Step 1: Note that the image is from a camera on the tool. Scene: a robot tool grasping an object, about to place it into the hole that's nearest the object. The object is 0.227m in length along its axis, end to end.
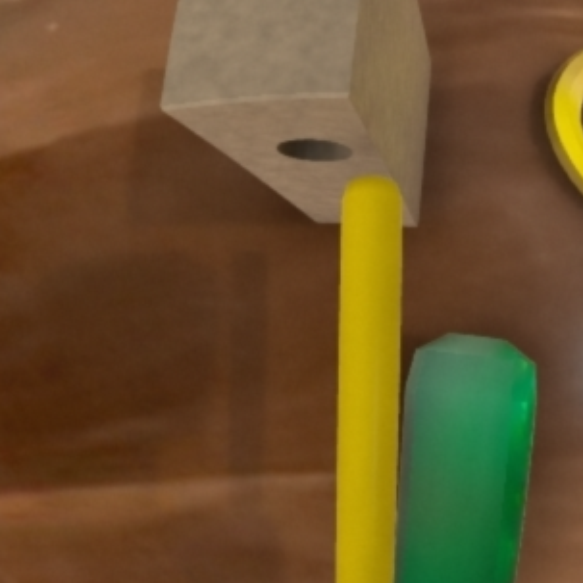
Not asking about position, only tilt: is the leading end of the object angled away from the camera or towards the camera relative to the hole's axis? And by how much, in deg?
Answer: Away, 4 degrees

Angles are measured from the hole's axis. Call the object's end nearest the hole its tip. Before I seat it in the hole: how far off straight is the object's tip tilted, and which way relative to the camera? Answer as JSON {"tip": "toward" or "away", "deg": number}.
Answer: {"tip": "away", "deg": 4}

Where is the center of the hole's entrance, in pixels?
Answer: (314, 150)

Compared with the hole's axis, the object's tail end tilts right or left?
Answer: Right

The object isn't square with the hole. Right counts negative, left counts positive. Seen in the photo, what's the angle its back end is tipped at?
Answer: -3°

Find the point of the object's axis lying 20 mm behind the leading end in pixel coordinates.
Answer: (368, 321)

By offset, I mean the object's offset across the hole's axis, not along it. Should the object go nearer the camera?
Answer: No

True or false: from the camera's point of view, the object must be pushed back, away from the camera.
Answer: True

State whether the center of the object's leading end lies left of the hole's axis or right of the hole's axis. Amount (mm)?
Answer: Right, 8.4 mm

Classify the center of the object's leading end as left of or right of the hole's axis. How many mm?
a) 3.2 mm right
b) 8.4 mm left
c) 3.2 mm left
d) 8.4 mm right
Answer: d

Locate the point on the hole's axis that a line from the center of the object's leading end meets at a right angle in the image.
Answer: (311, 187)

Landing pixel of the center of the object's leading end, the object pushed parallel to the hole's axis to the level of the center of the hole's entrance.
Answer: (376, 141)

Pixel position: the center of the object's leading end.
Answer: (372, 179)

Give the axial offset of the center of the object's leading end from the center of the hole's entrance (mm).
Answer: 5.8 mm
